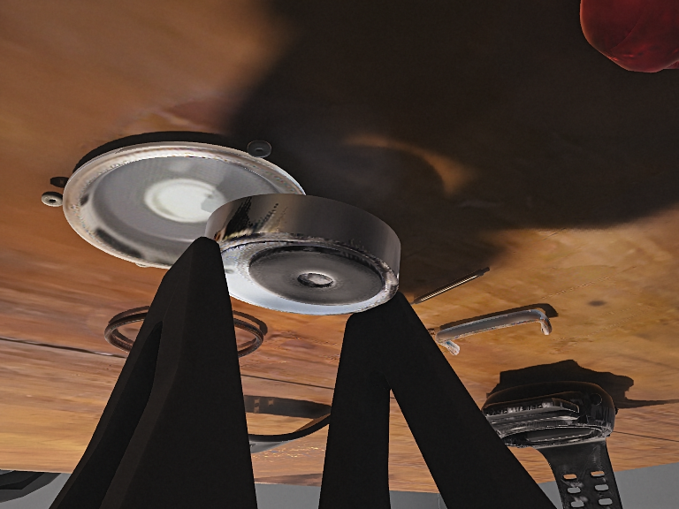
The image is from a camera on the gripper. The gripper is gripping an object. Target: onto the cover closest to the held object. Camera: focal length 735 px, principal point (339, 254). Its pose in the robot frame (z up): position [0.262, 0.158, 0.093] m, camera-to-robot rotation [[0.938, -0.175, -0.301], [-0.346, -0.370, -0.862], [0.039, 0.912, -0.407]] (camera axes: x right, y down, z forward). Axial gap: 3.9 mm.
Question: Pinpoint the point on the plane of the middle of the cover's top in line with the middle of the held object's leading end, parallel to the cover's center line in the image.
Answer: (303, 223)
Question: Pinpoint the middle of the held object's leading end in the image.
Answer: (303, 242)
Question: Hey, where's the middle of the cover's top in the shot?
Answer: (188, 208)
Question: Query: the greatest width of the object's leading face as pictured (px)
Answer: 196
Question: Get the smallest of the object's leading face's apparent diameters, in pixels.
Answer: 85
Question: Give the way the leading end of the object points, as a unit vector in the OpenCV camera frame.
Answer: [0.09, -0.90, 0.43]
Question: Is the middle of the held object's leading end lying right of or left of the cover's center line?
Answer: Right
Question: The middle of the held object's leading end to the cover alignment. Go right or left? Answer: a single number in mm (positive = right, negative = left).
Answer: -20.2
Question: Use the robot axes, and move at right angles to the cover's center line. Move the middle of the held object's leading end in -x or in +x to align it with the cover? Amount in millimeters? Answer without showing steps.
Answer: 15.7 mm -x
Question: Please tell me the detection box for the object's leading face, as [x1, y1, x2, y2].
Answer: [207, 193, 400, 281]
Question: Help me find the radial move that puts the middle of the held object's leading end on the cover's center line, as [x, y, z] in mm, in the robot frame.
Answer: [-15.7, 13.7, 0.0]
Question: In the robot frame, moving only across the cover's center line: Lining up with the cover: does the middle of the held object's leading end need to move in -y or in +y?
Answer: +y
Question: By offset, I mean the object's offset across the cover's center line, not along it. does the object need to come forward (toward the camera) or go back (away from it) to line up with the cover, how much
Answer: forward, 5.0 mm
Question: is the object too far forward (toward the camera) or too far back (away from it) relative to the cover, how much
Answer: too far back, 5.0 mm
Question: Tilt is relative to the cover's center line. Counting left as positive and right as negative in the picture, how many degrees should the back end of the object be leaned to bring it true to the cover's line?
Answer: -8°
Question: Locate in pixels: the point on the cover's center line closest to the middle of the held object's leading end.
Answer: (187, 228)
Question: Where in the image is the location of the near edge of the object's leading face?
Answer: (311, 195)
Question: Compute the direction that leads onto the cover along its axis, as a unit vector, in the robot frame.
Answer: [0.00, 0.00, -1.00]
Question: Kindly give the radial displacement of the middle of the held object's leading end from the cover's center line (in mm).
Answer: 20.8
